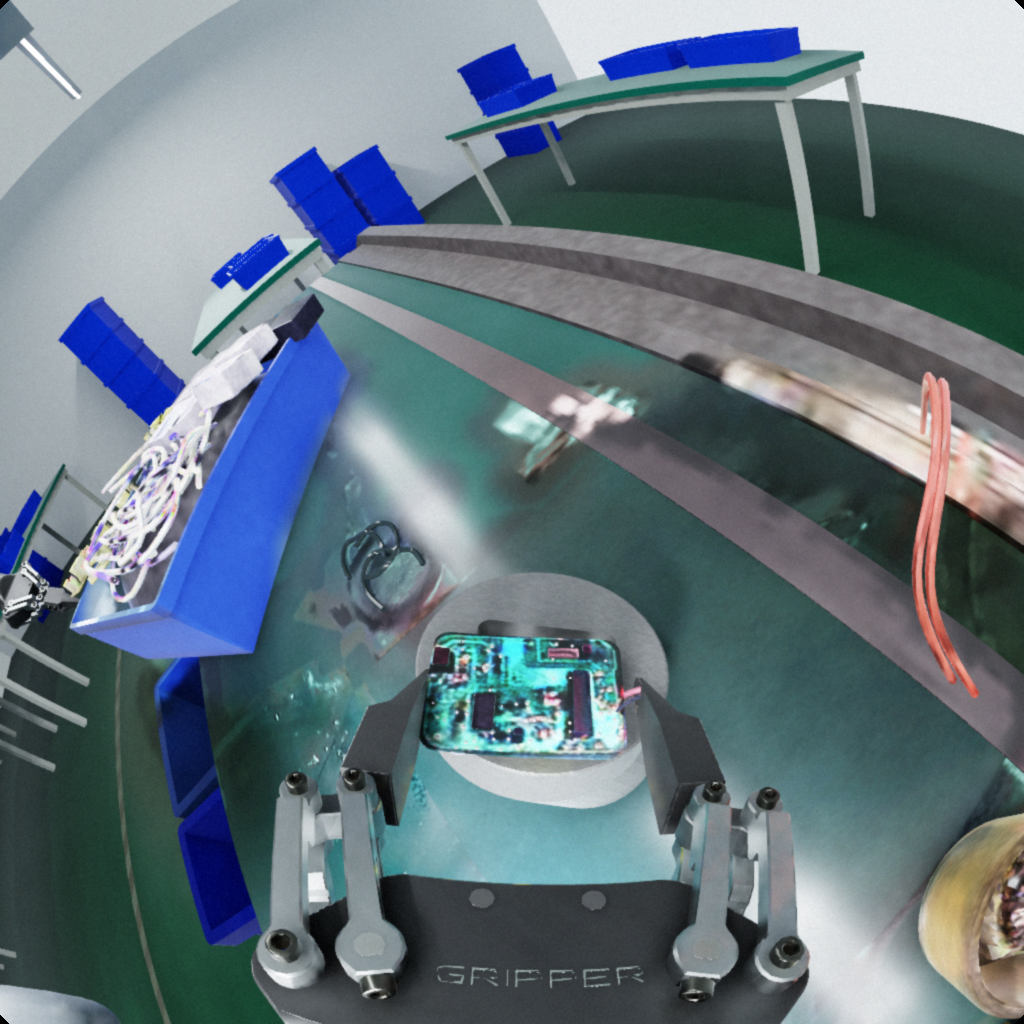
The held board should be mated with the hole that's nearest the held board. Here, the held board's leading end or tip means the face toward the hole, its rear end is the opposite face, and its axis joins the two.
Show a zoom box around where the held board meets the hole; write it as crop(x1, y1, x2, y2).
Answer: crop(310, 550, 700, 940)
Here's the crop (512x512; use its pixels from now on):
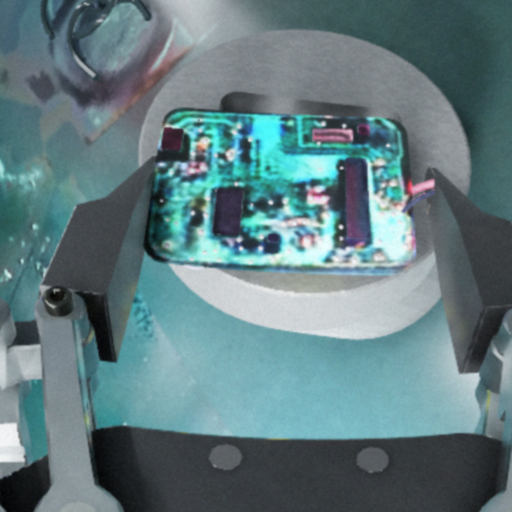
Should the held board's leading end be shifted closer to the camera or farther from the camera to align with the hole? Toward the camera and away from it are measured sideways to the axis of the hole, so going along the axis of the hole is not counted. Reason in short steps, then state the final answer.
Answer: Leading end at (283, 226), hole at (307, 142)
Gap along the axis ≈ 7.2 mm
Pushed straight in, it lands at (282, 238)
Its miss has a component of 98.7 px closer to the camera
Scale that way ≈ 2.83 px/mm
Offset = 98.7 / 2.83 = 34.9 mm
Answer: Farther
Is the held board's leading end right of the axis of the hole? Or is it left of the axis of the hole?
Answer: Left
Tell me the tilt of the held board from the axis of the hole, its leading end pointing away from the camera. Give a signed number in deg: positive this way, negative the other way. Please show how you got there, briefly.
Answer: Leading end at (283, 226)
20 mm back along its center line: (286, 195)
If it were straight, that would be at (287, 186)
The difference has a component of 8.2 px closer to the camera
At about 3.43 px/mm, that's 8.2 / 3.43 = 2.4 mm
Its rear end leans asin(2.4 / 20) = 7° that way, so its leading end points farther from the camera
Answer: 7
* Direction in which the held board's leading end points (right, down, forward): [-0.02, 0.73, 0.68]
